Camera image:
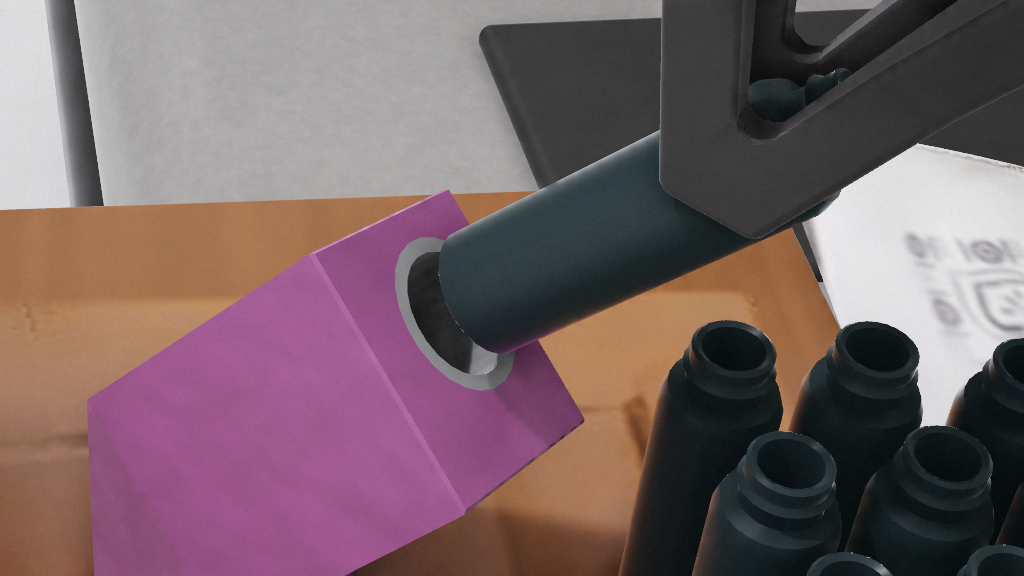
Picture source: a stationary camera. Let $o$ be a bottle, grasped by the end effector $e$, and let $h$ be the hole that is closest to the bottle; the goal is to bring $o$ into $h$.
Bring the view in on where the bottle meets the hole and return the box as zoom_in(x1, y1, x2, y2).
zoom_in(360, 80, 780, 500)
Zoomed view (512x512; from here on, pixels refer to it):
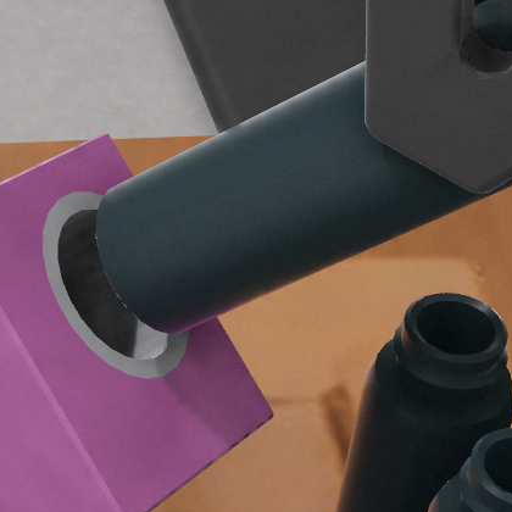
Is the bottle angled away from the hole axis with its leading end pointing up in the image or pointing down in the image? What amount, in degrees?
Up, 5 deg
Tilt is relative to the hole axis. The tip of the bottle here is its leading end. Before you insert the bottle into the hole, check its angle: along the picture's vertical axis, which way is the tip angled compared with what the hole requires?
Up
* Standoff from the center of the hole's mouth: 5.1 mm
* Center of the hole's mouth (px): (117, 283)
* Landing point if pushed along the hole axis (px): (114, 278)
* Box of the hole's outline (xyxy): [57, 209, 175, 359]
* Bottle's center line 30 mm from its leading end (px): (349, 164)
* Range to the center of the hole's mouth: 27.8 cm
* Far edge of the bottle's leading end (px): (183, 237)
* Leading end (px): (145, 260)
